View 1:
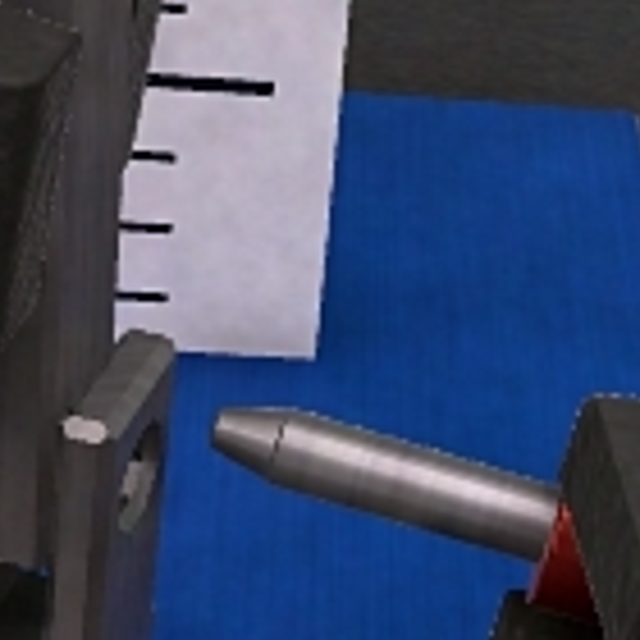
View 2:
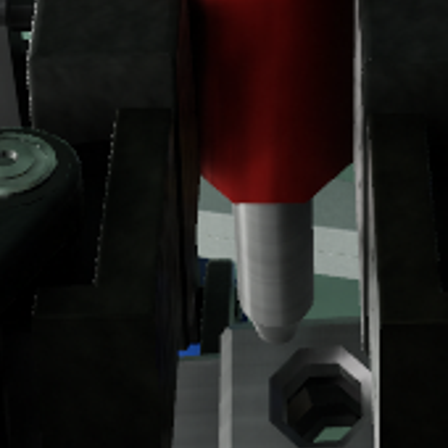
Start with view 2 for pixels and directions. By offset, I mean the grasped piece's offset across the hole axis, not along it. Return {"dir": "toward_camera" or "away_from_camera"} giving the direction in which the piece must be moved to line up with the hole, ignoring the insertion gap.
{"dir": "toward_camera"}
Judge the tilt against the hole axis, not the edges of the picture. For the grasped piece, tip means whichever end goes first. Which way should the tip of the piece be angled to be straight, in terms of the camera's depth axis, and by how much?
Away from the camera, 5°
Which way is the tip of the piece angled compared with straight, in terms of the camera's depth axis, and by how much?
Toward the camera, 5°
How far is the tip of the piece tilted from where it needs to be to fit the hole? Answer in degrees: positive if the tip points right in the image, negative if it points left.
-9°
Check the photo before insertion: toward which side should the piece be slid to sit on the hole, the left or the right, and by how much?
The right, 1.3 mm
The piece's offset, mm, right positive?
-1.3 mm
